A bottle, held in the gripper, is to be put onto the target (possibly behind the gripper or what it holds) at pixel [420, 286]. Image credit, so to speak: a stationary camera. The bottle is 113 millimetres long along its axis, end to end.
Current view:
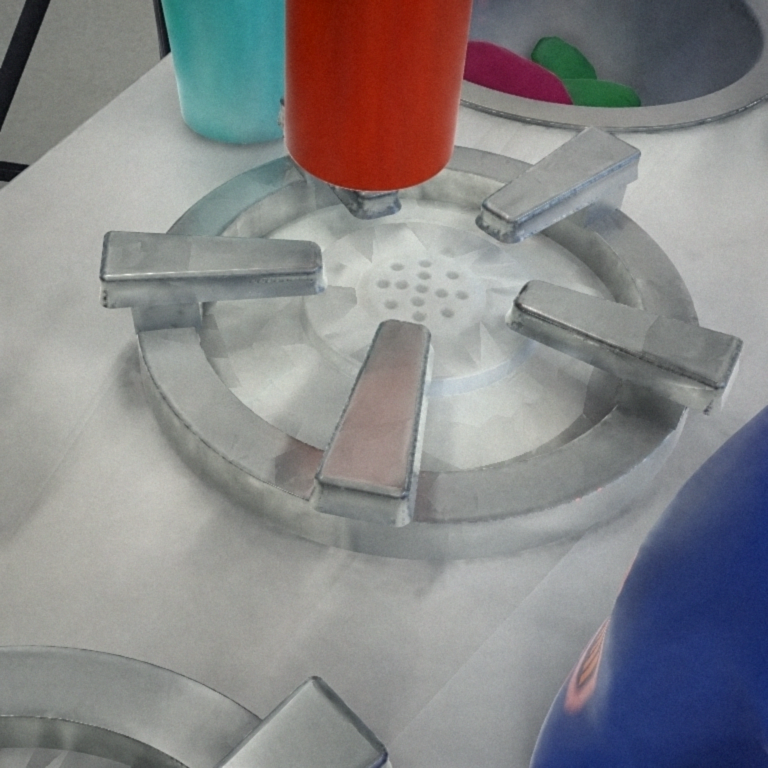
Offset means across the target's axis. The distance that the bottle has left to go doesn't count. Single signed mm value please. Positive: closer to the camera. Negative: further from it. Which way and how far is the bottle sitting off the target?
-4.5
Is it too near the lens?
No
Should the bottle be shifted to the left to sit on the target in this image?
No
